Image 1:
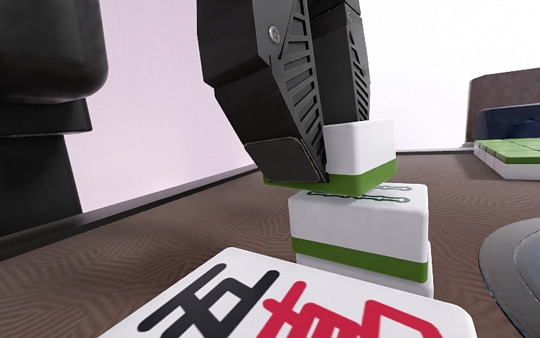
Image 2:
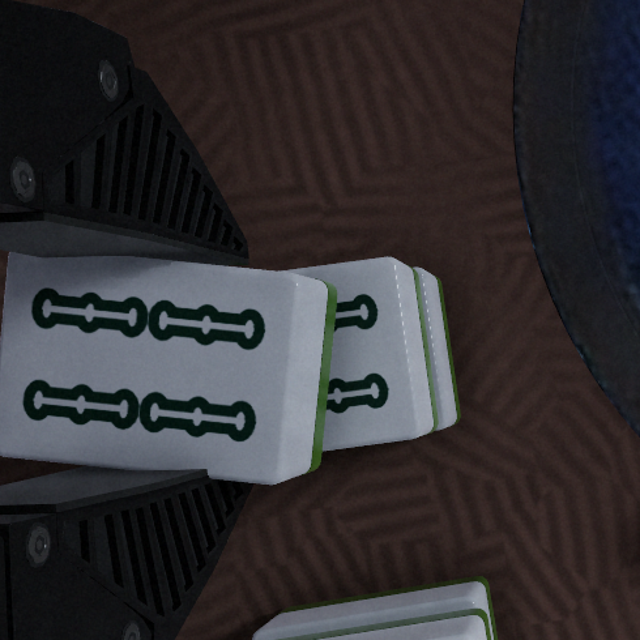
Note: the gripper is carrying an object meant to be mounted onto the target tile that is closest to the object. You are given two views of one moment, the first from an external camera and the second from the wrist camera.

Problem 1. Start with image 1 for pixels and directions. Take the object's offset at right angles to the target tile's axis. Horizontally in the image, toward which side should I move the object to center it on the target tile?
The right.

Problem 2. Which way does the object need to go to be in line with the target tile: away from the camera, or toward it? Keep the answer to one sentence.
It needs to go toward the camera.
